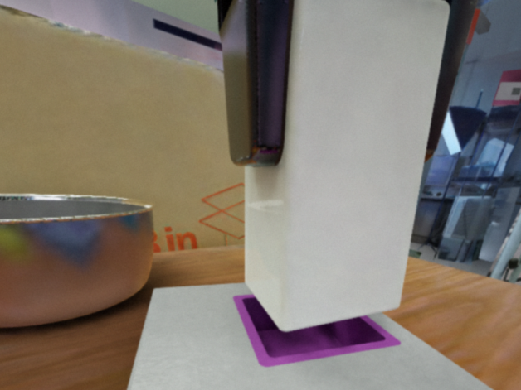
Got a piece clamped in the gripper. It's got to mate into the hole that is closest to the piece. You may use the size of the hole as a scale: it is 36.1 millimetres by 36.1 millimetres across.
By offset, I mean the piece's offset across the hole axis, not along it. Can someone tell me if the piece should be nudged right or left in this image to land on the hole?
It should be nudged left.
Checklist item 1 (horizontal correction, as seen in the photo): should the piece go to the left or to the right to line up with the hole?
Left
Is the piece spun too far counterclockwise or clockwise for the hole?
Counterclockwise
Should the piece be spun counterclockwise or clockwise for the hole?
Clockwise
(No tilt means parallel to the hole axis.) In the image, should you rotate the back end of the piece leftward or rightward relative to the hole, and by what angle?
Rightward, 4°
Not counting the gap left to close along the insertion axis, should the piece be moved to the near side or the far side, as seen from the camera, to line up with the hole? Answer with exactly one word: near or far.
far
